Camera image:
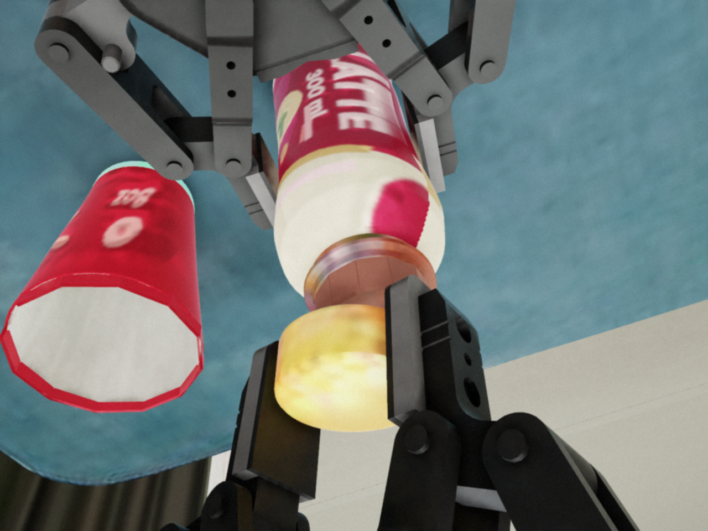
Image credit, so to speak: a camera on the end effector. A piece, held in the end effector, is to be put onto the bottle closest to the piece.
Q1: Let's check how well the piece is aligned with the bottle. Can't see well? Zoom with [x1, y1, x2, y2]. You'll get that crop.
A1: [180, 181, 530, 531]
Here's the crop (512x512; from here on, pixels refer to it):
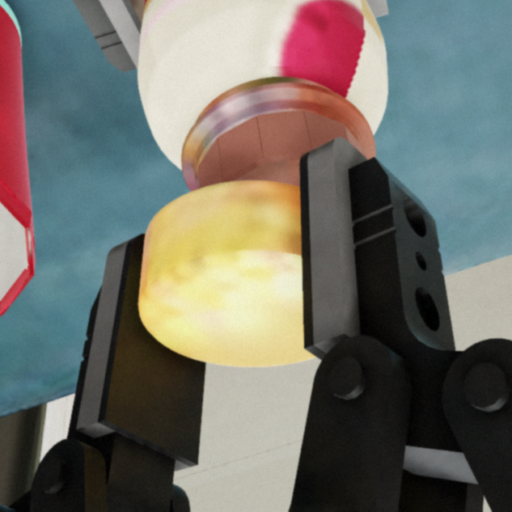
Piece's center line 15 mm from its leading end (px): (251, 313)

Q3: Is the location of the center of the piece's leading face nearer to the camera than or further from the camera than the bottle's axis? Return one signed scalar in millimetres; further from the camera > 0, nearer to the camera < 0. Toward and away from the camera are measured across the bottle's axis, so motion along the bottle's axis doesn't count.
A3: -1.5

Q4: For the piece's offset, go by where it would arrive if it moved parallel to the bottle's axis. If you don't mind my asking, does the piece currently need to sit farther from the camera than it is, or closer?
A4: farther
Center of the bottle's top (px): (290, 219)
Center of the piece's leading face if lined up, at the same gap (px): (294, 238)

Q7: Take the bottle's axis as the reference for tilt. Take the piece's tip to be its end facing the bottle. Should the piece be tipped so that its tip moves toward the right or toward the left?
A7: Its tip should move toward the left.
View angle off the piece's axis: 55°
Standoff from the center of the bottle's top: 4.9 mm
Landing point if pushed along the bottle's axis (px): (250, 220)

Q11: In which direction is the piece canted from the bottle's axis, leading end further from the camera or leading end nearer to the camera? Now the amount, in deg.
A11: Nearer, 7°

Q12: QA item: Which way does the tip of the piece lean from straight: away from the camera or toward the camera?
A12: The tip leans 7° toward the camera.
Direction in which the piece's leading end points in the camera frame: [0.02, -0.73, 0.68]
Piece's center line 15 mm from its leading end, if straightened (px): (263, 306)
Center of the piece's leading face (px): (253, 240)
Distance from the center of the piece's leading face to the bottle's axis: 7.5 mm
